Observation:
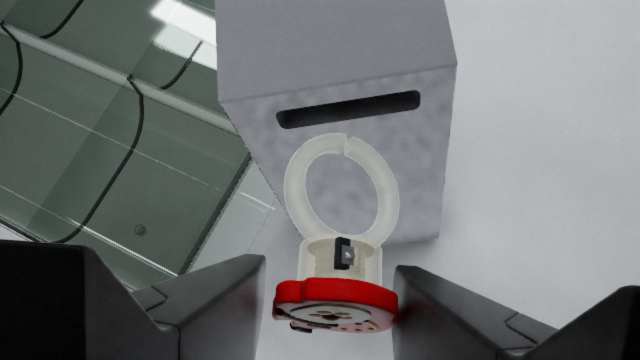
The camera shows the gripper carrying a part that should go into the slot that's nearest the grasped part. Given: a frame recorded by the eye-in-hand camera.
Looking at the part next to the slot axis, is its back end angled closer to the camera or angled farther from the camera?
Closer

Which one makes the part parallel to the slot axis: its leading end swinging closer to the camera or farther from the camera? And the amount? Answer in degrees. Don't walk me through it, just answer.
Closer, 2 degrees

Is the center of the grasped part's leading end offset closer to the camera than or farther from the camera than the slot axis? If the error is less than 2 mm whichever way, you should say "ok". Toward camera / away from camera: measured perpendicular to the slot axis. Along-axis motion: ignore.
Farther

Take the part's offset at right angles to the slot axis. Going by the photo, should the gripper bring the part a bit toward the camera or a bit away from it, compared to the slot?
A bit toward the camera, 5.7 mm.

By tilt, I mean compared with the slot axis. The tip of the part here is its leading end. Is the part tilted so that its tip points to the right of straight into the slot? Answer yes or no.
yes

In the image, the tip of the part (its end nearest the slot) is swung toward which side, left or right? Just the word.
right

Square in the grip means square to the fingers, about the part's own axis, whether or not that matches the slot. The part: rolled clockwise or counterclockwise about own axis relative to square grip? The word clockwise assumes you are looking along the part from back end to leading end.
Clockwise

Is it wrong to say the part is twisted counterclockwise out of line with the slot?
Yes

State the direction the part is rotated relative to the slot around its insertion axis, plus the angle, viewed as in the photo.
clockwise, 35°

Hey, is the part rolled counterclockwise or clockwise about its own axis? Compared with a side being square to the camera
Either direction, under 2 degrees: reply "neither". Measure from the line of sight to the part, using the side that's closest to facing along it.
Clockwise
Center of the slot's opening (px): [348, 110]
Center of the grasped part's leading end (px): [345, 137]
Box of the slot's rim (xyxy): [273, 89, 420, 130]
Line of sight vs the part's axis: 62 degrees
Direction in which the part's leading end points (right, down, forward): [0.06, -0.91, 0.40]
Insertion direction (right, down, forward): [-0.09, -0.92, 0.39]
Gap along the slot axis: 2.5 mm
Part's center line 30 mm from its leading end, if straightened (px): [365, 294]
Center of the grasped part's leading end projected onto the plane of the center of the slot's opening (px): [344, 125]
